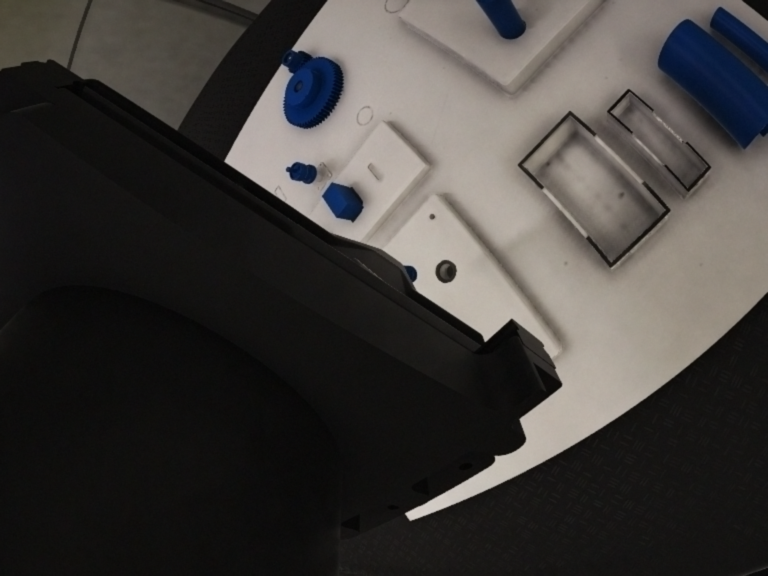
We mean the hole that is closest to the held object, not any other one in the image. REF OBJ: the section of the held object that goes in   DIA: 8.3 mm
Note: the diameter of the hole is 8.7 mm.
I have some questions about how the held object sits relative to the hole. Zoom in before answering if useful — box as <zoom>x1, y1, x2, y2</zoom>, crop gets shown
<zoom>380, 230, 480, 330</zoom>
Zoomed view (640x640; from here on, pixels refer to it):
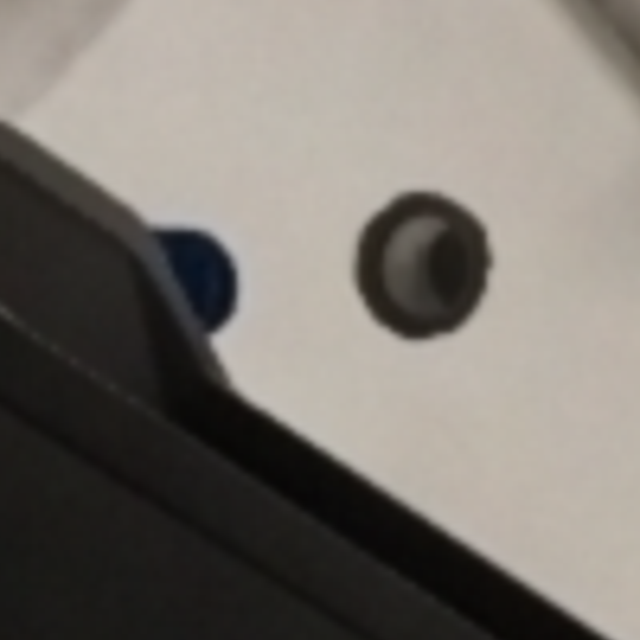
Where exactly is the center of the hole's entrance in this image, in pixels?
[421, 266]
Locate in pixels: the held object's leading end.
[186, 285]
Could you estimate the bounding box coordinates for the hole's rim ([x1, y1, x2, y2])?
[376, 214, 467, 317]
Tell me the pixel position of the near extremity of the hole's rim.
[468, 266]
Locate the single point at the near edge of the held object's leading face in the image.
[239, 285]
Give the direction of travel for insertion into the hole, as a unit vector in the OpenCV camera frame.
[0.59, -0.03, 0.80]
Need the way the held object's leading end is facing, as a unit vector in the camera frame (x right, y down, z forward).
[0.51, -0.05, 0.86]
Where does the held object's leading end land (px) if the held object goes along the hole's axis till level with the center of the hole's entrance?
[437, 285]
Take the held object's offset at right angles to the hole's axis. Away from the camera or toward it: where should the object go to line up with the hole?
Away from it
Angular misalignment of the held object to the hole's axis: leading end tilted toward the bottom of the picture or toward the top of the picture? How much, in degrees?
Hard to tell from this view: probably between 24.0 degrees up and 11.0 degrees down. A closer look or another angle would help.
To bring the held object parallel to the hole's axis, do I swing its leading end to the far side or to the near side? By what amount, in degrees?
Can't tell exactly from this view: somewhere between 11.0 degrees to the near side and 24.0 degrees to the far side. I'd look again from closer, or from another side.
